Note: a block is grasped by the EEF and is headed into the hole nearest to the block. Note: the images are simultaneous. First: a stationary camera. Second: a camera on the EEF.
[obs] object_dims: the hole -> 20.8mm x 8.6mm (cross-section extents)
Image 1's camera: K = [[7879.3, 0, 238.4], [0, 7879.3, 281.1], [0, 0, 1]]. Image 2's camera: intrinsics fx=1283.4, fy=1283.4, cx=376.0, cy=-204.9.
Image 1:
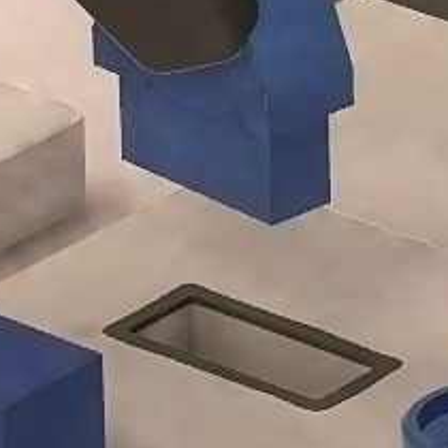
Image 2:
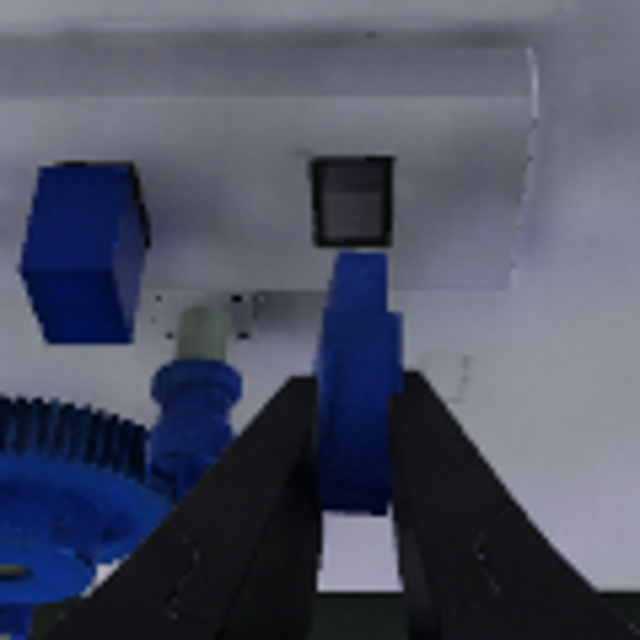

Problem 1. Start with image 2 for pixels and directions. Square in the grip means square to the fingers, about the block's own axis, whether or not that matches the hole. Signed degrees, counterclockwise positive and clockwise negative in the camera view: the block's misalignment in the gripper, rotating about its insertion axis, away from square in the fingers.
-11°

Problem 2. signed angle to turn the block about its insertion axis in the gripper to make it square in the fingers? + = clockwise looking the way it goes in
-11°

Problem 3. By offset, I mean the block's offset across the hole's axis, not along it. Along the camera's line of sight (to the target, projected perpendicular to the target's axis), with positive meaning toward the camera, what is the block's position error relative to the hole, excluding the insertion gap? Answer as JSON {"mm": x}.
{"mm": 2.9}

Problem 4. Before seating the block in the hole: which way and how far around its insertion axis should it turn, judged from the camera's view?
counterclockwise 8°
